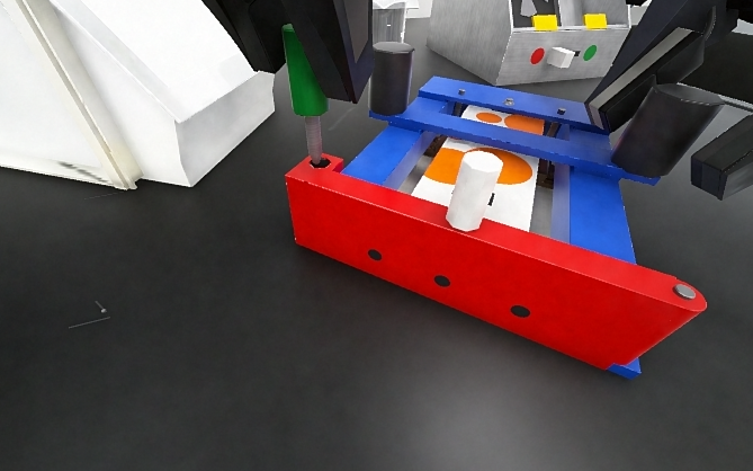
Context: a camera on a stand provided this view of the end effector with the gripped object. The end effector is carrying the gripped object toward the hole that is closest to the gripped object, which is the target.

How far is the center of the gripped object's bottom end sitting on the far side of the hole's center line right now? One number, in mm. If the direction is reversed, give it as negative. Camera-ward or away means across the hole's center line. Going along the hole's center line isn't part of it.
-3
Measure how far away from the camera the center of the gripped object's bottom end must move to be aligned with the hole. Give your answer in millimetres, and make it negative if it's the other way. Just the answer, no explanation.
+3
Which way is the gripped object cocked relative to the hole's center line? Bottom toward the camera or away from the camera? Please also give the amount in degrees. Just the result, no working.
Toward, 0.8°
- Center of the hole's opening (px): (320, 162)
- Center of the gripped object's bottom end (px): (316, 162)
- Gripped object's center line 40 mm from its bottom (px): (307, 67)
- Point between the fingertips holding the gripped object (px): (312, 71)
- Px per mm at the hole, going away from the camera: 1.2
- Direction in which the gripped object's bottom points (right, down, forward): [-0.01, 0.75, 0.66]
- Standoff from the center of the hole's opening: 2 mm
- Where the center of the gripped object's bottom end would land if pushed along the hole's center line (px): (316, 165)
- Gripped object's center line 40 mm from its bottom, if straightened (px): (309, 67)
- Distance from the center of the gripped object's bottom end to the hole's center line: 3 mm
